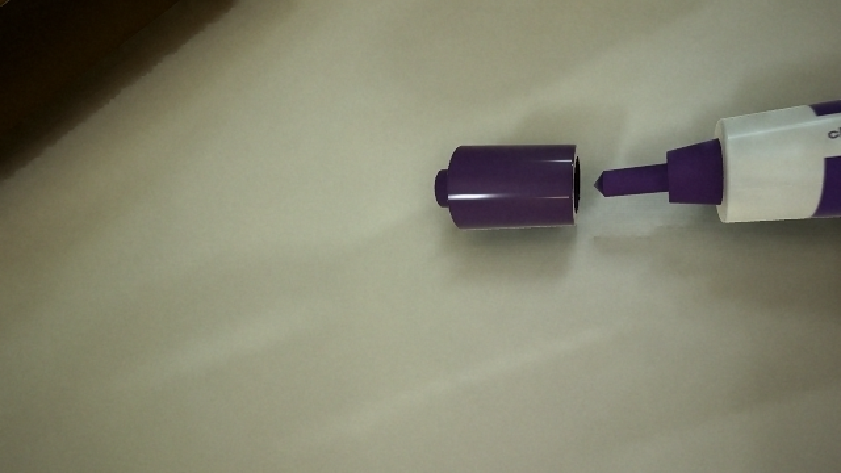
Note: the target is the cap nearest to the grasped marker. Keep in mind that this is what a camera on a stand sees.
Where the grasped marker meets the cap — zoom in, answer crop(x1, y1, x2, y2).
crop(410, 30, 690, 310)
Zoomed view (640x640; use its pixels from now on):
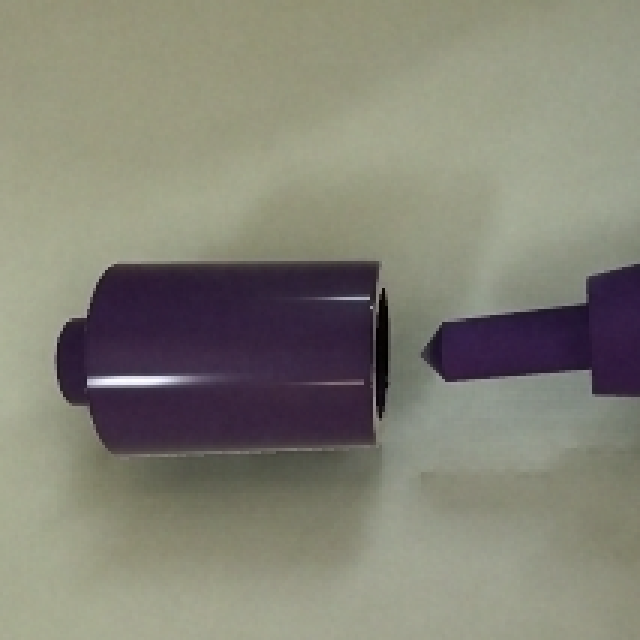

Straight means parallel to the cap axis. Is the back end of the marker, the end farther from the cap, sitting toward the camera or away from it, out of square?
Toward the camera

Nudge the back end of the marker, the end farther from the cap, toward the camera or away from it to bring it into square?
Away from it

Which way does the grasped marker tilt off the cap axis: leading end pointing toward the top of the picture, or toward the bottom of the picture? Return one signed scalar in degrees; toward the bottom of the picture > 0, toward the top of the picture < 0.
5.0

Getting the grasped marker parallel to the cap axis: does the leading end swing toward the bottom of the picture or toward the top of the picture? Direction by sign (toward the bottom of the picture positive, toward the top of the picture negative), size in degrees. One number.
-5.0

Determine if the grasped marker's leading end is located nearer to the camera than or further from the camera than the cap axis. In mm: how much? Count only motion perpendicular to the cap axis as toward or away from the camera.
Hard to tell from this view: probably between 9.0 mm nearer and 2.0 mm further. A closer look or another angle would help.
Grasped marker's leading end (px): [418, 354]
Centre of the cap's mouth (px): [381, 354]
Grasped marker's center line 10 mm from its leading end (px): [558, 339]
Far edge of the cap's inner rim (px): [388, 354]
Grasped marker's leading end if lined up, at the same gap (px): [419, 353]
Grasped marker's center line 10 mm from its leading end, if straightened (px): [558, 351]
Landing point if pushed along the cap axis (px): [381, 355]
